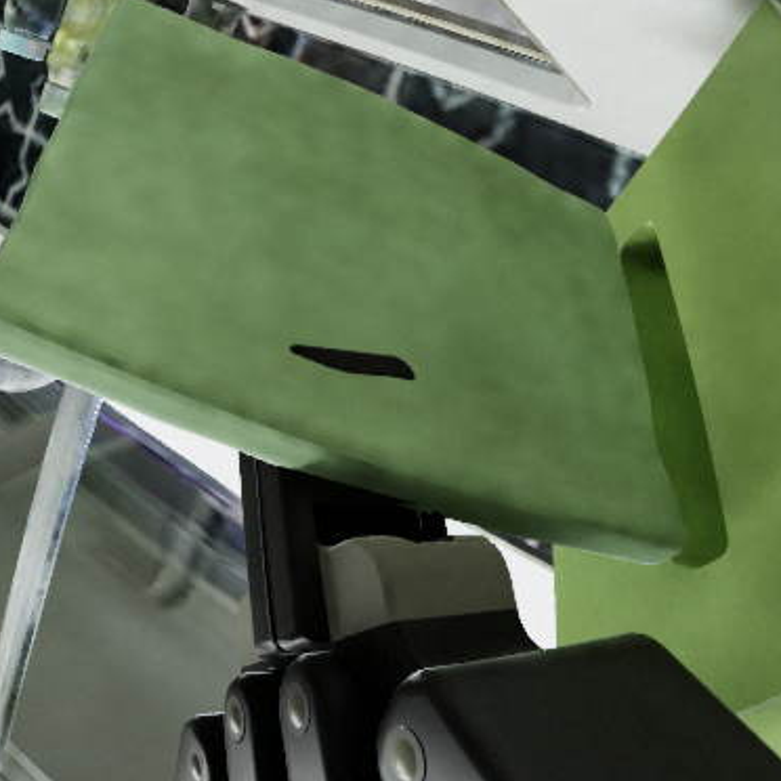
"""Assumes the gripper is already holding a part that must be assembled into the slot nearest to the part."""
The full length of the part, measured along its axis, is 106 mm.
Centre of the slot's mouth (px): [660, 379]
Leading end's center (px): [632, 374]
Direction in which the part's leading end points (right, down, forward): [0.89, 0.37, 0.26]
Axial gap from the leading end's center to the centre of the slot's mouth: 6.7 mm
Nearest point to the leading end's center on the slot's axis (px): [632, 370]
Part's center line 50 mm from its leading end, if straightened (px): [376, 285]
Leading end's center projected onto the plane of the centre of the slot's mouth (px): [661, 384]
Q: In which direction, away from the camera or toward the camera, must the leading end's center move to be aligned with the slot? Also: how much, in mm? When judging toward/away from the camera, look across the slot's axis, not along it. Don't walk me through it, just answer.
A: Away, 0.7 mm
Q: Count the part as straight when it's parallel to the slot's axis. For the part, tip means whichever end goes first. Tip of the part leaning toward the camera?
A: No
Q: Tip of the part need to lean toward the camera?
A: Yes
